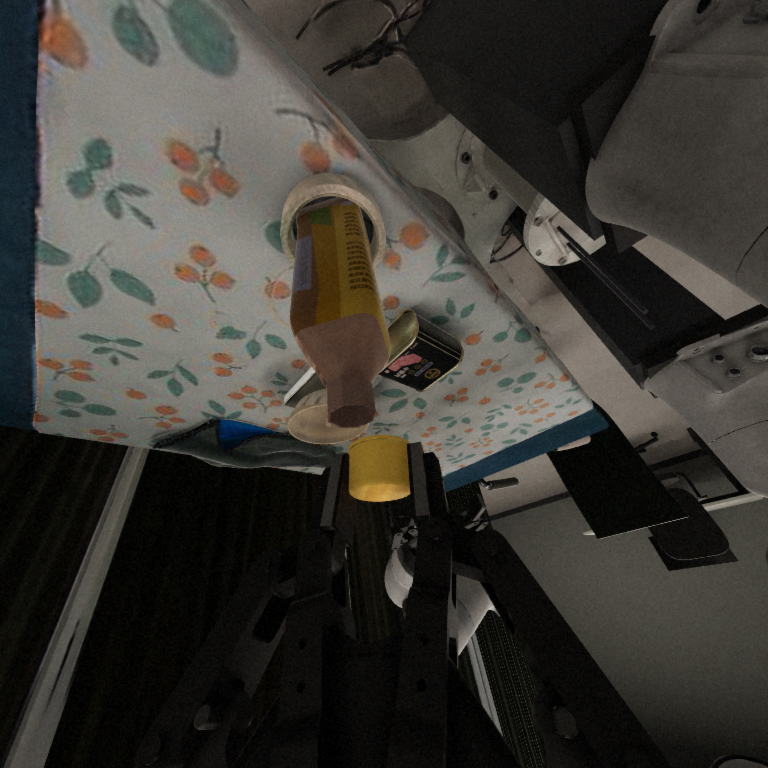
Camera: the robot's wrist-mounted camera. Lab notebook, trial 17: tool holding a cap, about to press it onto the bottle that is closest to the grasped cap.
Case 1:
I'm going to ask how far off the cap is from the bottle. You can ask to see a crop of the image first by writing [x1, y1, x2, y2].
[270, 380, 440, 550]
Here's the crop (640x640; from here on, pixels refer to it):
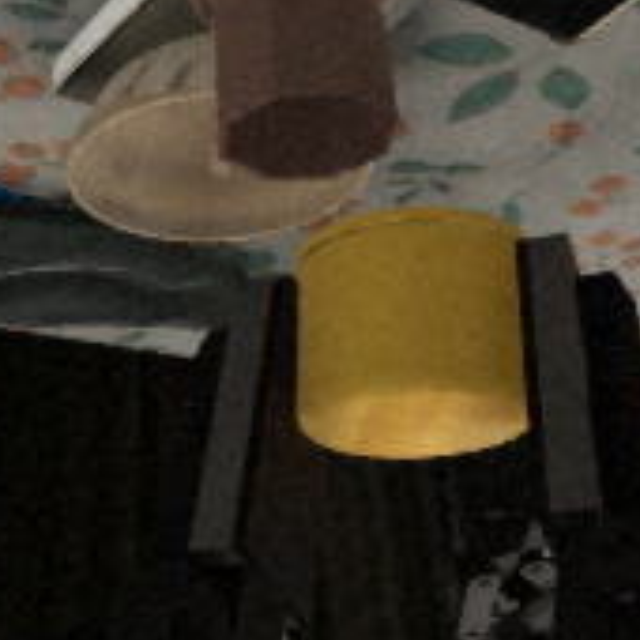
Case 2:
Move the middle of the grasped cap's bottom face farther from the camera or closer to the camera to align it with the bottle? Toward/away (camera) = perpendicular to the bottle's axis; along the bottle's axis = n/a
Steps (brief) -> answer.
Leading end at (412, 260), bottle at (307, 138)
Gap along the axis ≈ 18.3 mm
Pushed straight on, it lands at (396, 143)
Its miss has a component of 16.4 px farther from the camera
Scale that way ≈ 3.5 px/mm
Offset = 16.4 / 3.5 = 4.7 mm
Answer: closer
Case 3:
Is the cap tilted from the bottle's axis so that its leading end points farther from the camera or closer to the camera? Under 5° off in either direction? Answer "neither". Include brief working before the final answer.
If it were straight, the cap would be seen about 66° from end-on
It's seen about 66° from end-on
Its rear end leans 66 - 66 = 0°
Answer: neither
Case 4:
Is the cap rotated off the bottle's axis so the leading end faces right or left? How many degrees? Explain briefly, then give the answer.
Leading end at (412, 260)
20 mm back along its center line: (418, 408)
If it were straight, that would be at (434, 407)
The difference has a component of 15.6 px left
At about 7.96 px/mm, that's 15.6 / 7.96 = 2.0 mm
Its rear end leans asin(2.0 / 20) = 6° that way, so its leading end points right
Answer: right, 6°
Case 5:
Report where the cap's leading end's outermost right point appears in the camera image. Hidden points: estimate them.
(532, 255)
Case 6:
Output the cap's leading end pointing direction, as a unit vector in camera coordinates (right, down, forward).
[-0.04, -0.80, 0.60]
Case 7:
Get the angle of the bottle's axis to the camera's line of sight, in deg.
59°
